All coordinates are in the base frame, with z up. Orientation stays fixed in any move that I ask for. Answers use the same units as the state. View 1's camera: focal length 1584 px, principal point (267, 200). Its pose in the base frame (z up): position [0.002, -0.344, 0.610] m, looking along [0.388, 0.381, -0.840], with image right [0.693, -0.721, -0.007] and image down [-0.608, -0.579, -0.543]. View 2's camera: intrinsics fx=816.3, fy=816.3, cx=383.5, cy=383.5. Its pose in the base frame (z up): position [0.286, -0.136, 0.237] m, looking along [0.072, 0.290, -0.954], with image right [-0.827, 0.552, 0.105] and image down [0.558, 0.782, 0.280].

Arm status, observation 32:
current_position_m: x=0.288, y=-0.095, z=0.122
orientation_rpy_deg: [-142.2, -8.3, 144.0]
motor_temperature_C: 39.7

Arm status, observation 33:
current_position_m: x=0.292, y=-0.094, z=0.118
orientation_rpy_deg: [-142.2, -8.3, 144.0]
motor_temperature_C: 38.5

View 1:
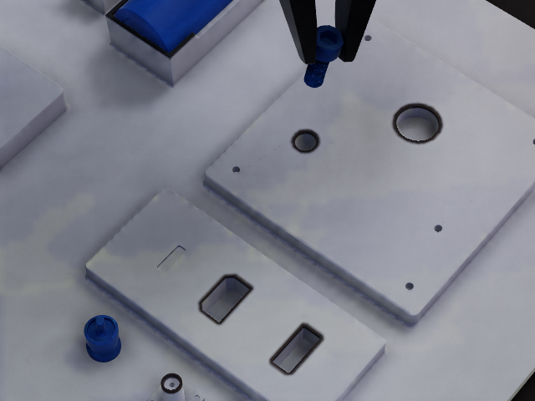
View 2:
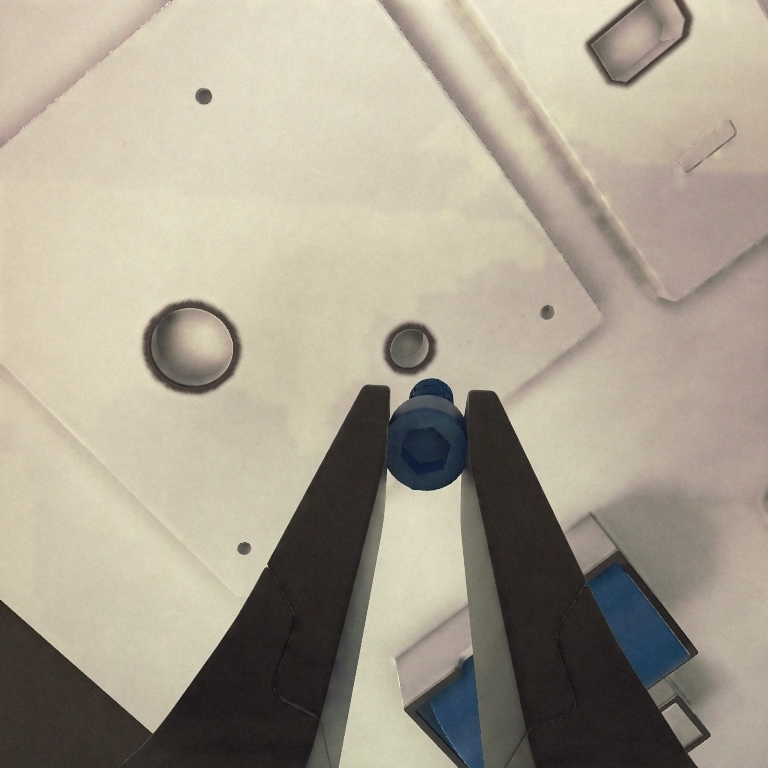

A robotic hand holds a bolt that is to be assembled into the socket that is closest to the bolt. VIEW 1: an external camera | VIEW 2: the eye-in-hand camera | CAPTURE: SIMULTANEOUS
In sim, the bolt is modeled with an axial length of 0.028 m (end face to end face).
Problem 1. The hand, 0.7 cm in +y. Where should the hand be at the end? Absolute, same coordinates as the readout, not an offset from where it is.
x=0.292, y=-0.087, z=0.118
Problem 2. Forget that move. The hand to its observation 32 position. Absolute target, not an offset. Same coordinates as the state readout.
x=0.288, y=-0.095, z=0.122
